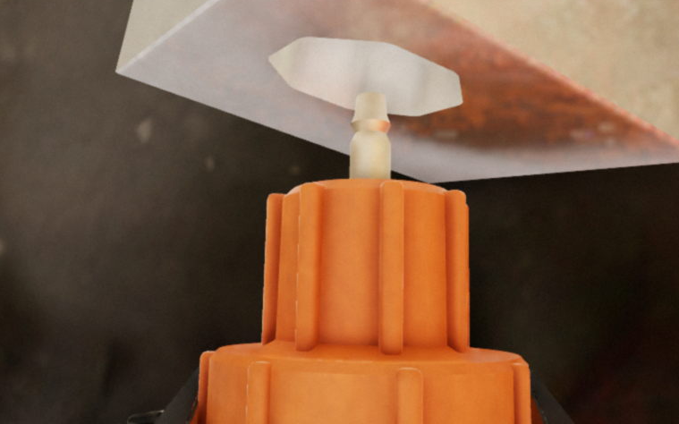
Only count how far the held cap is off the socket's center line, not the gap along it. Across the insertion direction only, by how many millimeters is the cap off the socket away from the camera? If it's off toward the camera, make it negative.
-3.7 mm
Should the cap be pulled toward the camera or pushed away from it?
pushed
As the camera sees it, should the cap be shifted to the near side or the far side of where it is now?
the far side
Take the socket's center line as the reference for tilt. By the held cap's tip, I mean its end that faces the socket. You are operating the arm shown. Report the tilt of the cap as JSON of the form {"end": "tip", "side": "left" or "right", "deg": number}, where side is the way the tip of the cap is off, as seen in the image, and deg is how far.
{"end": "tip", "side": "left", "deg": 9}
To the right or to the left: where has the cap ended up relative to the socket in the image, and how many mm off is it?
To the right, 1.5 mm
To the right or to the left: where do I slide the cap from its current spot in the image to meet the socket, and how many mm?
To the left, 1.5 mm
